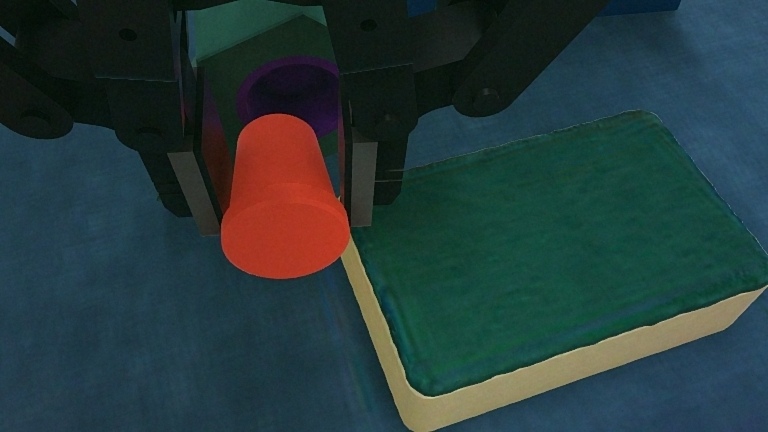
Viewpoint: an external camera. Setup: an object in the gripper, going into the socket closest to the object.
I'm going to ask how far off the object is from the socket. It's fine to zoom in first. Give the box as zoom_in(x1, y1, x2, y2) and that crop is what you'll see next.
zoom_in(50, 0, 410, 360)
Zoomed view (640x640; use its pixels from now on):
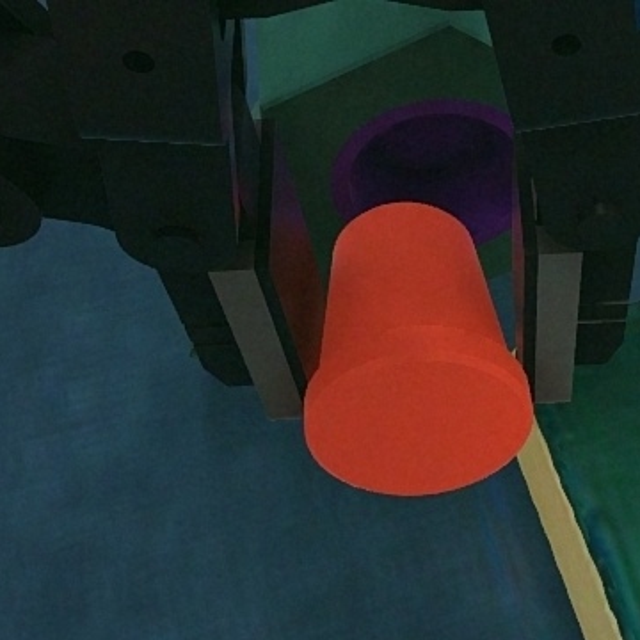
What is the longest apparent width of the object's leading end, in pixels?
141
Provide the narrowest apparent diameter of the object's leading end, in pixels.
103
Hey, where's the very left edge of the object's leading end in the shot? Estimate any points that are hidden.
(333, 260)
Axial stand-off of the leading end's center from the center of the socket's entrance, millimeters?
15.1 mm
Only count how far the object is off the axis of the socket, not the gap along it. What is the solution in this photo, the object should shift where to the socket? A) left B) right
B
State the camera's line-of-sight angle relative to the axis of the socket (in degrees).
45
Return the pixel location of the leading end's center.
(404, 252)
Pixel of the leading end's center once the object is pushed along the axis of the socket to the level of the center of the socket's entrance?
(394, 179)
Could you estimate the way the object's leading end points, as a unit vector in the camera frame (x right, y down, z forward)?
[-0.17, -0.75, 0.64]
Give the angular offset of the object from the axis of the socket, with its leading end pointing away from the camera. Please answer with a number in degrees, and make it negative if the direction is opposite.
5
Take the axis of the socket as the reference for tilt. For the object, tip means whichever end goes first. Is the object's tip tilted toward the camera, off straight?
No.
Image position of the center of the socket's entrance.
(438, 181)
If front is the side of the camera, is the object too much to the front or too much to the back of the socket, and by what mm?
Too much to the front, 1.7 mm.
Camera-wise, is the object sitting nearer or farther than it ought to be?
nearer
